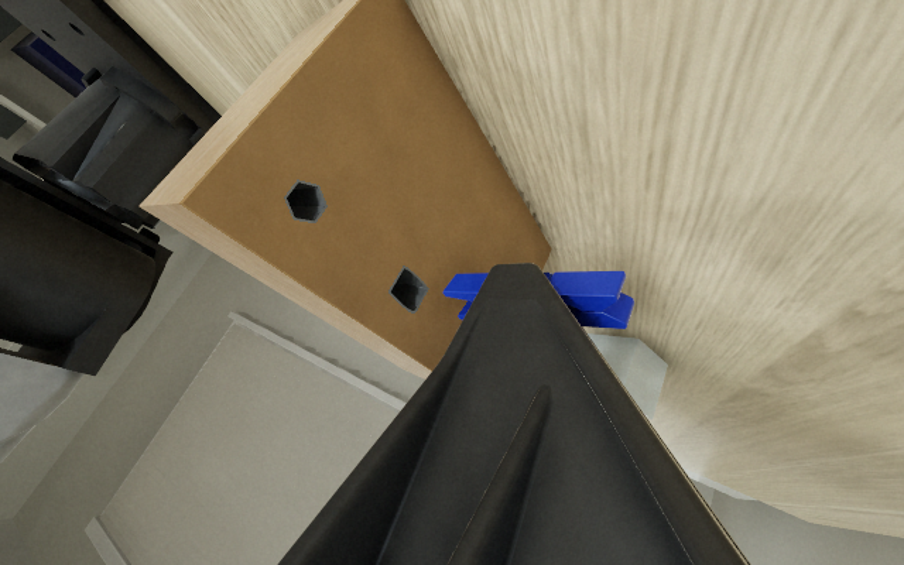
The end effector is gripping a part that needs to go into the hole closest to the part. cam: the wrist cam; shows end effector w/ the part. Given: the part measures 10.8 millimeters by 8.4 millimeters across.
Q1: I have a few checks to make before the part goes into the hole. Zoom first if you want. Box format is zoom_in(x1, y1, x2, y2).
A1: zoom_in(350, 190, 620, 460)
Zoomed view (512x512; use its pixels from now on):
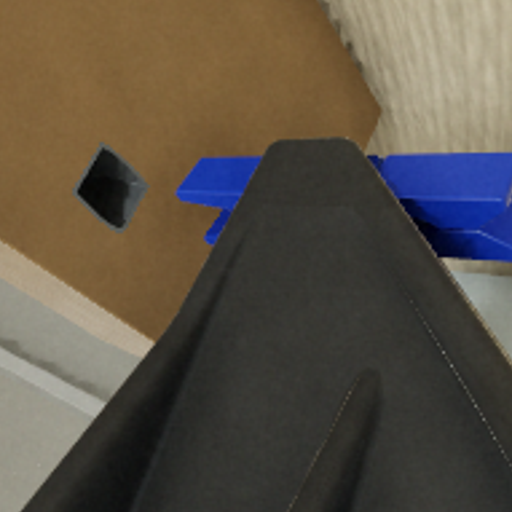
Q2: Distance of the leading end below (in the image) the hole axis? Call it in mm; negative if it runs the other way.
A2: -1.2
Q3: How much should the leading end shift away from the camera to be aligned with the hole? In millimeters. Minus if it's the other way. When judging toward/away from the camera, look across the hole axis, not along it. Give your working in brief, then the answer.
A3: Leading end at [203, 201], hole at [112, 189]
Gap along the axis ≈ 17.8 mm
Pushed straight in, it lands at [124, 184]
Its miss has a component of 10.8 px further from the camera
Scale that way ≈ 4.6 px/mm
Offset = 10.8 / 4.6 = 2.3 mm
So: -2.3
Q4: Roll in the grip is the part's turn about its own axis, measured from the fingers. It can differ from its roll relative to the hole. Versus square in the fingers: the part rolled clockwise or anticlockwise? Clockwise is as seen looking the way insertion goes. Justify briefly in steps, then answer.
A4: Across its leading end, its midline runs from [186, 173] to [218, 227]
Square in the fingers, that would run from [182, 181] to [223, 219]
So it's rolled about 17° clockwise
So: Clockwise
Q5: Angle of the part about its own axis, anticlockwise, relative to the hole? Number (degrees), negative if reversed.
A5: -17
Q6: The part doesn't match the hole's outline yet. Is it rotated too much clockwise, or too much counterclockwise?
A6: It's rotated too much clockwise.
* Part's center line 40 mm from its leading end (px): [477, 206]
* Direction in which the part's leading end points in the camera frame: [-0.75, 0.01, 0.67]
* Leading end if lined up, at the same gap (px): [191, 206]
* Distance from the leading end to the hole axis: 2.6 mm
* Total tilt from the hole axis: 8°
